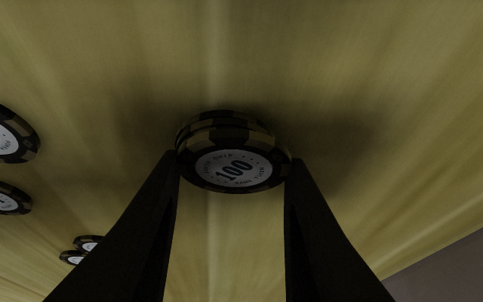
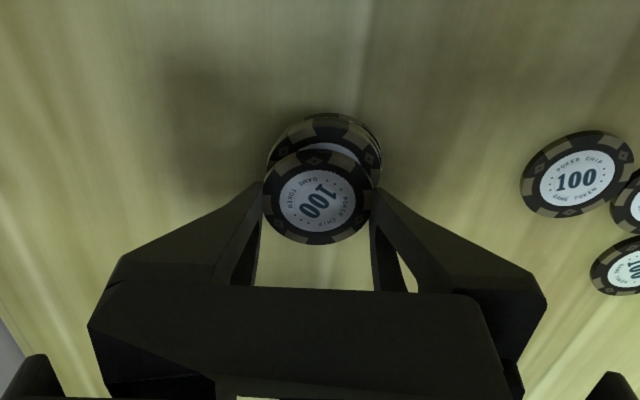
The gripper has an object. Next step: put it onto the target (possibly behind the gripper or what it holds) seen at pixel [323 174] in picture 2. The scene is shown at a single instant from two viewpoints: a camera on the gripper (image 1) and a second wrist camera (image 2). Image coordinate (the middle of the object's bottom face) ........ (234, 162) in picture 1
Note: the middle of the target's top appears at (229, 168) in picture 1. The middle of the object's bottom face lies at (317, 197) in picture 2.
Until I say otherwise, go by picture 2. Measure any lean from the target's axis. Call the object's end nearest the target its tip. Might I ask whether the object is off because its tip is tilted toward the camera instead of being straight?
No
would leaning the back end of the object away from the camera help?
yes
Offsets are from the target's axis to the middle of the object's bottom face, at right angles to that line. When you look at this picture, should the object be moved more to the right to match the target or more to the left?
right
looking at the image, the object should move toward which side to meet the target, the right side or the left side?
the right side
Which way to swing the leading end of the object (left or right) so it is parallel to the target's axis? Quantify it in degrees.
0°
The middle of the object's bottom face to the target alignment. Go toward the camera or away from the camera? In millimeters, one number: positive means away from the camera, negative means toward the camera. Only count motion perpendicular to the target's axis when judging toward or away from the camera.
-7.8
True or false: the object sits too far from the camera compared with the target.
True
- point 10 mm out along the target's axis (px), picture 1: (227, 190)
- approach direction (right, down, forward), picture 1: [0.03, -0.79, 0.62]
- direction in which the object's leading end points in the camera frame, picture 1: [0.02, -0.84, 0.54]
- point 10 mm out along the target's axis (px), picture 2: (324, 193)
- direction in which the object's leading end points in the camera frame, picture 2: [-0.01, -0.58, 0.81]
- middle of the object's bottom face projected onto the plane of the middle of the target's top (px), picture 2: (317, 192)
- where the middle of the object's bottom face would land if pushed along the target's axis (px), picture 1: (234, 155)
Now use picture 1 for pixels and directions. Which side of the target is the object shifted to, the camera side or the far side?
The camera side, 7.9 mm.
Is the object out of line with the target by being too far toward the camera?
Yes
